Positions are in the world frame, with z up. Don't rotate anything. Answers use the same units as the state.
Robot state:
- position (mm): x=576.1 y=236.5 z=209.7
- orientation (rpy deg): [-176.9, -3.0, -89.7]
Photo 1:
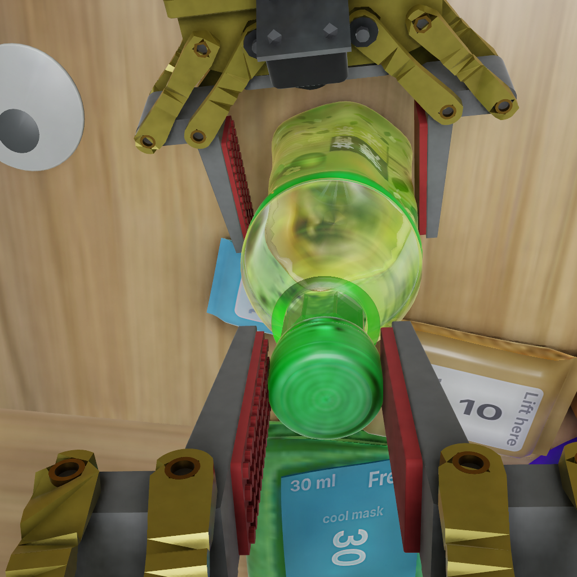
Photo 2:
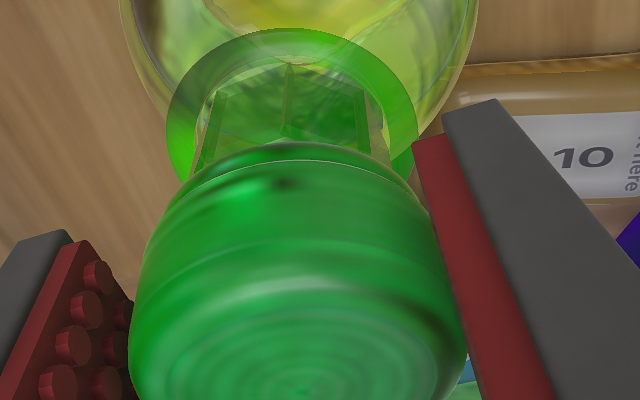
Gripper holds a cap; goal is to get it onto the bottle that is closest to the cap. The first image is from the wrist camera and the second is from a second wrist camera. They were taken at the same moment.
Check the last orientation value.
[-176.9, -3.0, -89.7]

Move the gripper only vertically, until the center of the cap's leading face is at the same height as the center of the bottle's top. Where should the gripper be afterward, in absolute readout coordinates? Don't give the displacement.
x=576.1 y=236.5 z=205.0
